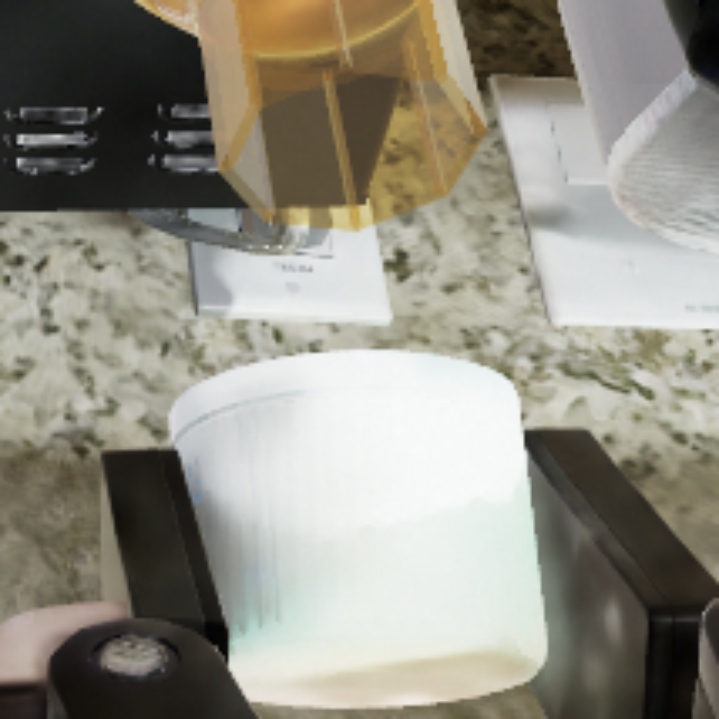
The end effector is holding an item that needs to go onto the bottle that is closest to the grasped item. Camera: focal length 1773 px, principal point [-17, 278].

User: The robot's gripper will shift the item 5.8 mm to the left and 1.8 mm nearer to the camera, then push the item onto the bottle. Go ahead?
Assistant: No. That move goes the wrong way. Tilt the item's rear end 6° to the right and 11° nearer to the camera, pivoting on its leading end. Shift the item 5.8 mm to the right and 1.8 mm nearer to the camera. Then push it straight on.
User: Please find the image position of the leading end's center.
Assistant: [340, 410]
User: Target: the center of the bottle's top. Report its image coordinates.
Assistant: [351, 152]
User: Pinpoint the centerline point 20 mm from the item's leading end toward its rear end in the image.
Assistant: [354, 624]
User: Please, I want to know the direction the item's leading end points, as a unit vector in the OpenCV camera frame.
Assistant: [0.02, -0.91, 0.41]
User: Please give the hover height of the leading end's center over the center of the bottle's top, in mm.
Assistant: 28.4 mm
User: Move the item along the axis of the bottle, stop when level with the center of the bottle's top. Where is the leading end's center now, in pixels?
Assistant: [296, 174]
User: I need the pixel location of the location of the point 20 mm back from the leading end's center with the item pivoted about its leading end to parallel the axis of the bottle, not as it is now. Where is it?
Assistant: [376, 607]
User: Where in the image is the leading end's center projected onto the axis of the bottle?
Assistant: [401, 388]
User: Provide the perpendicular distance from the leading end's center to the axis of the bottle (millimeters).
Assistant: 6.1 mm
